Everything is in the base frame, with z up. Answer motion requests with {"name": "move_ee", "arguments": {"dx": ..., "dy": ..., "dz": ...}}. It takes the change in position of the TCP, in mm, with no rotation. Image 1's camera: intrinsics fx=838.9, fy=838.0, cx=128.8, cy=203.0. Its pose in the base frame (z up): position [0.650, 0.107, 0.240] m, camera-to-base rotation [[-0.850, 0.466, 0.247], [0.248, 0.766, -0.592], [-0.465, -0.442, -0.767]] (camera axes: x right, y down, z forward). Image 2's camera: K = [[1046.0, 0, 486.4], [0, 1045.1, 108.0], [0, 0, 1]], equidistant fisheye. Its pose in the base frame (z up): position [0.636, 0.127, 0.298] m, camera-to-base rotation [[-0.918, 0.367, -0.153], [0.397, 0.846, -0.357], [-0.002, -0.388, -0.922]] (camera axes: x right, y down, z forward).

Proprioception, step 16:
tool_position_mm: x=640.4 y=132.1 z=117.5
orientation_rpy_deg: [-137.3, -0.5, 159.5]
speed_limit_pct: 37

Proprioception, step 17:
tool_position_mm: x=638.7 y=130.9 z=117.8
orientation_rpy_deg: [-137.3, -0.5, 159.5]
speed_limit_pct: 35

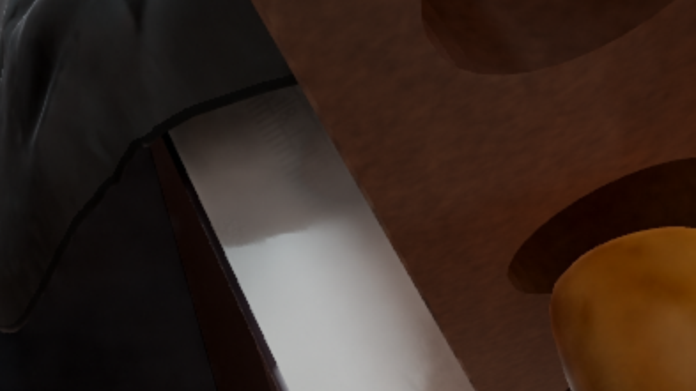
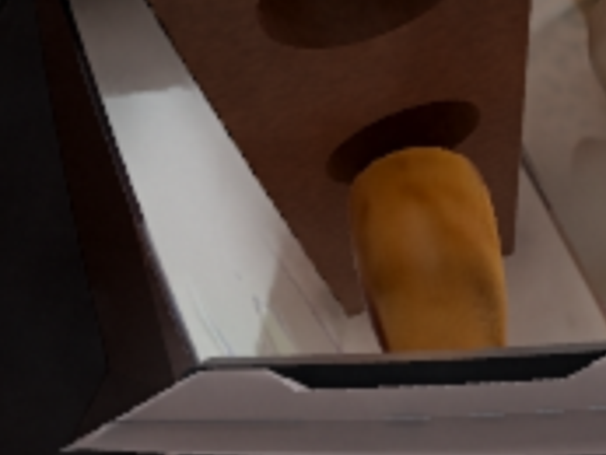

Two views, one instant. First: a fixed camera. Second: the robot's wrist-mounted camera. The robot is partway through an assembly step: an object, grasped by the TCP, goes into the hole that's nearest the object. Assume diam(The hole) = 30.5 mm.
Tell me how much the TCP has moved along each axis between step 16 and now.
x=-1.7 y=-1.2 z=0.3

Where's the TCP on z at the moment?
117.8
